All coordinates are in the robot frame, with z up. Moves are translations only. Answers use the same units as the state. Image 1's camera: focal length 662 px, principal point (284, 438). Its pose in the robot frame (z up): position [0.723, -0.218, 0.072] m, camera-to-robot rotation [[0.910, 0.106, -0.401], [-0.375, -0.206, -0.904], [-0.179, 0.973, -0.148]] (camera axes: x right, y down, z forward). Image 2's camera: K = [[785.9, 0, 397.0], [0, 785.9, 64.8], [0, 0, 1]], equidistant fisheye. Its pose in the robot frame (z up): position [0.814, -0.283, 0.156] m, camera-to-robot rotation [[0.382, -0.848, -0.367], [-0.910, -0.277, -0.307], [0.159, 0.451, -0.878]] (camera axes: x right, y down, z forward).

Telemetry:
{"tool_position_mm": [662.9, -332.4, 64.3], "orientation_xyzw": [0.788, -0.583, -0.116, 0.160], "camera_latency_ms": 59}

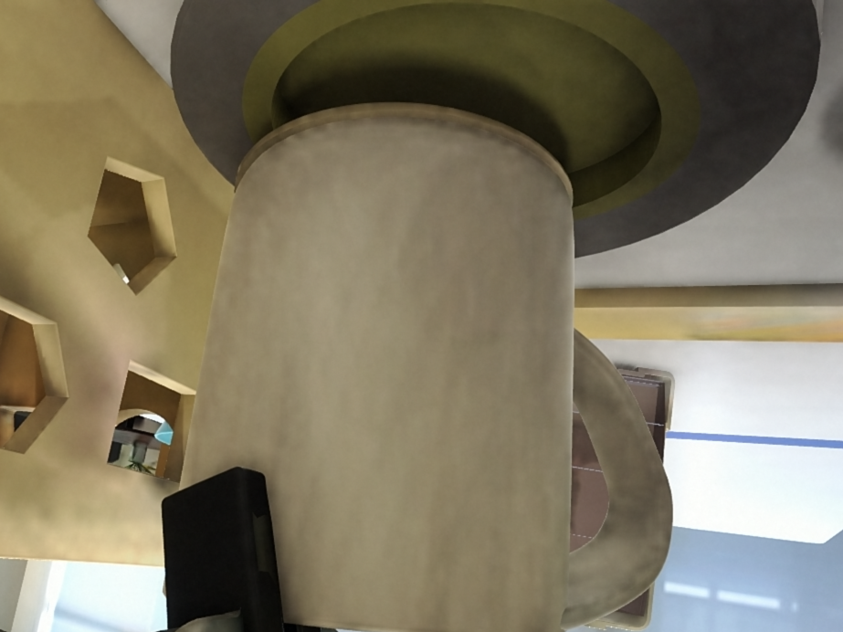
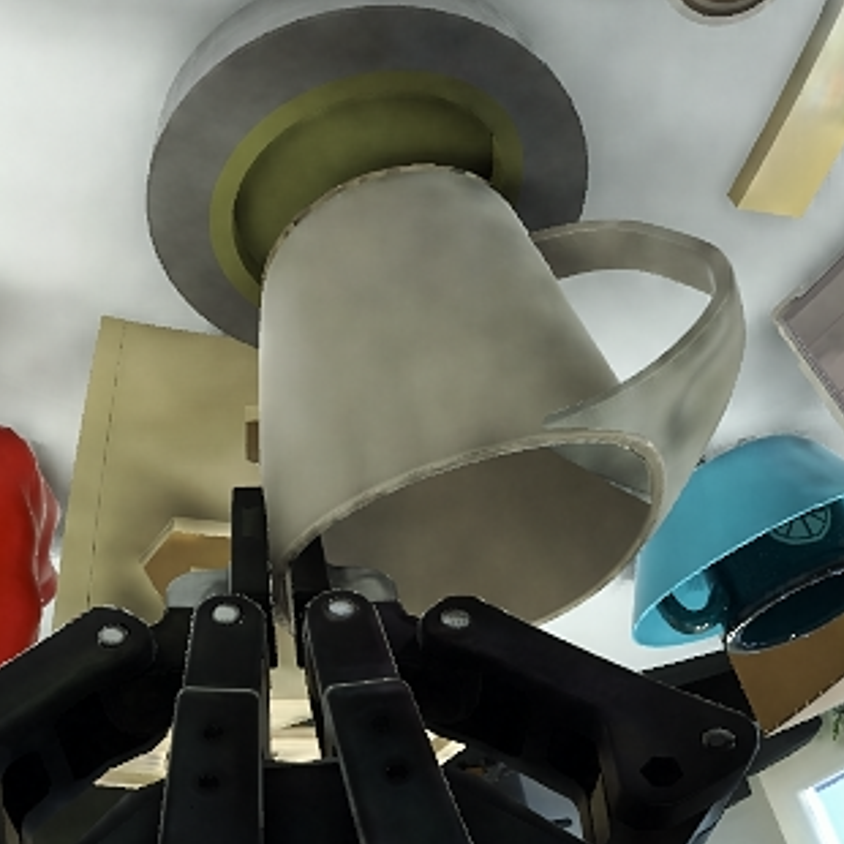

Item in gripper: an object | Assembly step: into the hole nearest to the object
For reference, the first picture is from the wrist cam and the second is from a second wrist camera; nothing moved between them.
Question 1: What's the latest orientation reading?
[0.788, -0.583, -0.116, 0.160]
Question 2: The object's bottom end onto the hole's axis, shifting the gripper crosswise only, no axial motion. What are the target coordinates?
[677.5, -321.0, 64.3]
